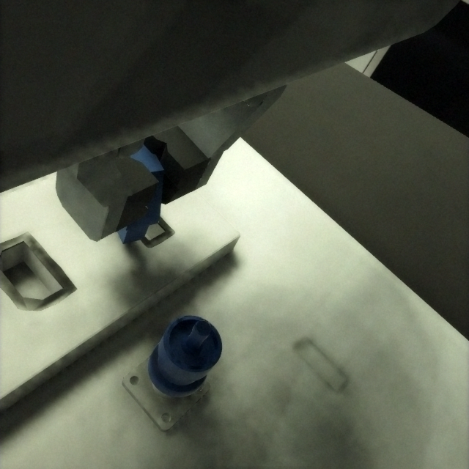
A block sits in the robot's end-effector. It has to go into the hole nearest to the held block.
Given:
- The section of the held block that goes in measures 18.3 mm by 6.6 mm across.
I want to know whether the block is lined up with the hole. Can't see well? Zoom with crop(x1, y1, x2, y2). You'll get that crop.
crop(20, 80, 220, 280)
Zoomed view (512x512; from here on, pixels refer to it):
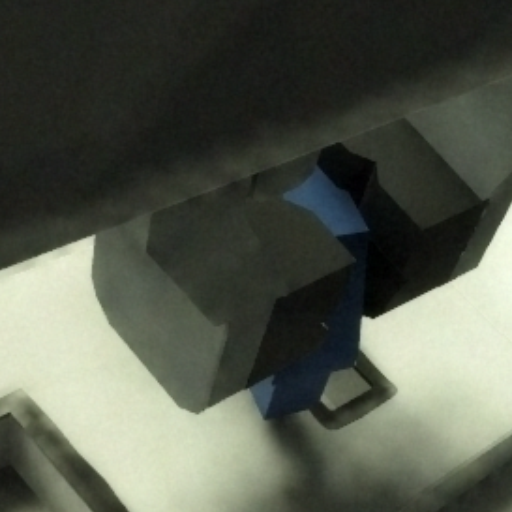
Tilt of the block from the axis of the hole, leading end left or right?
Left
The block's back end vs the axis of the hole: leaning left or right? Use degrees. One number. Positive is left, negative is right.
-2
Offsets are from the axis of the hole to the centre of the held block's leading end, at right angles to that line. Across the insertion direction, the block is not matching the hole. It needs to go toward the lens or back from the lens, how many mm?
Back from the lens, 5.7 mm.
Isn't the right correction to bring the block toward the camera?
No
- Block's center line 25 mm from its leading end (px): (306, 207)
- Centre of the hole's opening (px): (303, 346)
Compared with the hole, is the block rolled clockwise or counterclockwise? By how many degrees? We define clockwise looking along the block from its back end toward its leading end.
Clockwise, 16°
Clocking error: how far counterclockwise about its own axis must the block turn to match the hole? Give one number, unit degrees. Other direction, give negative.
16
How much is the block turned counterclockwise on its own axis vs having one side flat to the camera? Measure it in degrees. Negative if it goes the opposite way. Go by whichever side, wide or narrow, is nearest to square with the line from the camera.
35
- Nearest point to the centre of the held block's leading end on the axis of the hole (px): (309, 325)
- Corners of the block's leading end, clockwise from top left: (205, 293), (258, 284), (317, 407), (263, 420)
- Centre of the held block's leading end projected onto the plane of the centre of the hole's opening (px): (255, 370)
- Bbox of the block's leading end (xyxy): [205, 284, 317, 420]
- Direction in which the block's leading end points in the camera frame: [-0.38, 0.54, 0.75]
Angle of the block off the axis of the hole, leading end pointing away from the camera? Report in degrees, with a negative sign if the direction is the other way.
4
